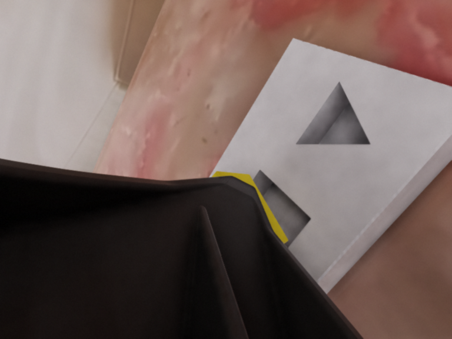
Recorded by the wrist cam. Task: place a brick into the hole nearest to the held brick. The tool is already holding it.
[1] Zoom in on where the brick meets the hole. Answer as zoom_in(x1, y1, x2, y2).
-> zoom_in(150, 80, 360, 290)
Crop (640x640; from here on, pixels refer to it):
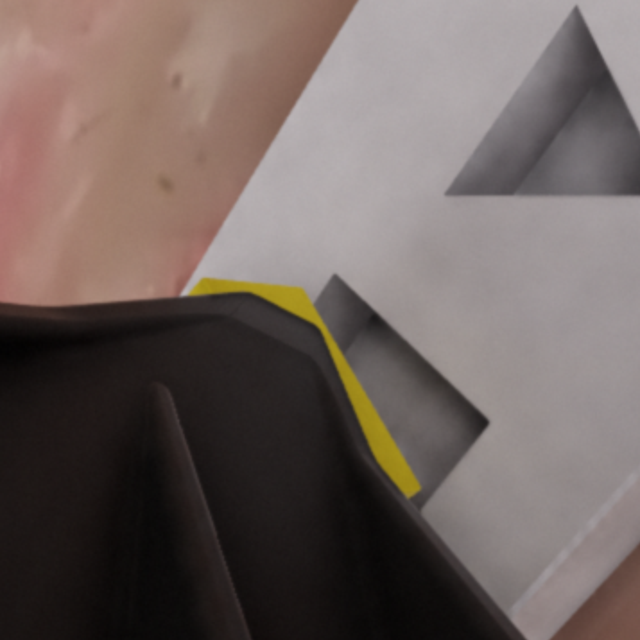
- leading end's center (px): (284, 444)
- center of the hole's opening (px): (338, 430)
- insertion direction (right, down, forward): [0.71, 0.20, 0.67]
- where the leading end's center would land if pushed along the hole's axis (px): (314, 446)
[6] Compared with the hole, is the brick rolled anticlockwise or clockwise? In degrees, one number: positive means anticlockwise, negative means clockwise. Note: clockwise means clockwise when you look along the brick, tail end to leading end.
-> -15
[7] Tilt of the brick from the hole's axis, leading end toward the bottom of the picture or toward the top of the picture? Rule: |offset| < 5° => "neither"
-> up
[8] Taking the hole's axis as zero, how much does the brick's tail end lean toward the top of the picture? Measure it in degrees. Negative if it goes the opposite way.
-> -7
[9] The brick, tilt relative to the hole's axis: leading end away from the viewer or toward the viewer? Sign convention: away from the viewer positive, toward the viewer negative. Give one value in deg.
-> 1
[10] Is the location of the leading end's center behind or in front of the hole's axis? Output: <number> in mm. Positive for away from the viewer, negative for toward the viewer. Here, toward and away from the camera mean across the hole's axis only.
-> 4.2
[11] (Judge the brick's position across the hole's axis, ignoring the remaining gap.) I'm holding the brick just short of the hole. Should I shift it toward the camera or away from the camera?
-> I should shift it toward the camera.
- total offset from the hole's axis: 4.9 mm
